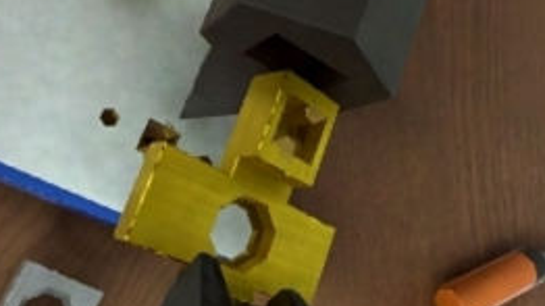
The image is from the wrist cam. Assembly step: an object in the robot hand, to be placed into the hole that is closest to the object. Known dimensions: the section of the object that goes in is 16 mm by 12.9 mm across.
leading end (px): [296, 90]
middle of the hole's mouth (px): [295, 65]
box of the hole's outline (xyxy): [241, 32, 351, 93]
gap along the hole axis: 3.3 mm
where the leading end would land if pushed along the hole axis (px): [301, 77]

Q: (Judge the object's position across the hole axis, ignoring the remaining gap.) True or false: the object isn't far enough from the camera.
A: False

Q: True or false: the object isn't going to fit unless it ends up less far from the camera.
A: True

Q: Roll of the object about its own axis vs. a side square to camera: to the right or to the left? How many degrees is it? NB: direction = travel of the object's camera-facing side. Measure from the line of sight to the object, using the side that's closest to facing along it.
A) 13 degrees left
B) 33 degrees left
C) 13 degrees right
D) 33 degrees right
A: D

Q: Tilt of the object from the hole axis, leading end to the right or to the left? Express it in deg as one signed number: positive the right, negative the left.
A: 0

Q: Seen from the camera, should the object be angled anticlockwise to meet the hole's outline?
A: Yes

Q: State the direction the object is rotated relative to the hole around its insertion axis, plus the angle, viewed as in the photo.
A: clockwise, 10°
